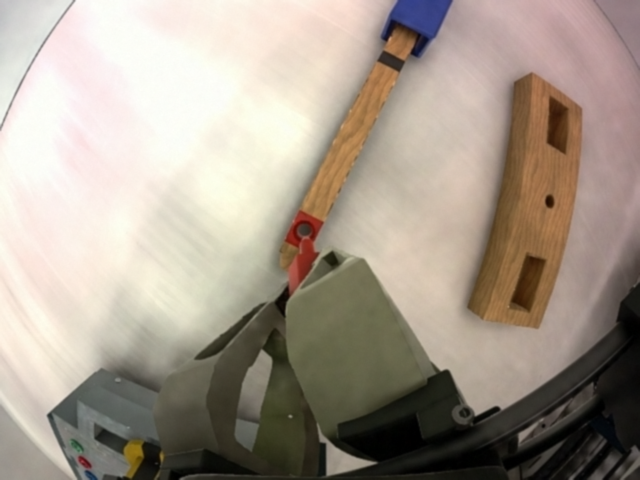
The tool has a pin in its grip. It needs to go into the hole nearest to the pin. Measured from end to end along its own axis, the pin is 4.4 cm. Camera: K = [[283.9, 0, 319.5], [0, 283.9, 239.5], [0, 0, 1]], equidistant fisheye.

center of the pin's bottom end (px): (306, 238)
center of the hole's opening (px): (303, 231)
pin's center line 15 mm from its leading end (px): (308, 257)
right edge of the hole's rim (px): (314, 231)
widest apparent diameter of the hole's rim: 20 px
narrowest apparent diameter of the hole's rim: 20 px
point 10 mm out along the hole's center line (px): (303, 233)
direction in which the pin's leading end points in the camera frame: [-0.11, -0.56, 0.82]

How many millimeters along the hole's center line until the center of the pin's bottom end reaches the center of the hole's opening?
Can't tell exactly from nearly end-on: roughly 13 to 30 mm. A side view would help.
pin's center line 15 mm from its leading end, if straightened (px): (304, 243)
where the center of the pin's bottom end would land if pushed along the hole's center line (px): (307, 234)

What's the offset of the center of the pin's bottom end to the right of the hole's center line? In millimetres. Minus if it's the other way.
1.9

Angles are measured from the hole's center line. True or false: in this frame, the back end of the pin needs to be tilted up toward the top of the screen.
True

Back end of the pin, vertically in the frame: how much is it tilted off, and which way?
27°, down

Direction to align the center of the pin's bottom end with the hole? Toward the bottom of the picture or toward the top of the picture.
up
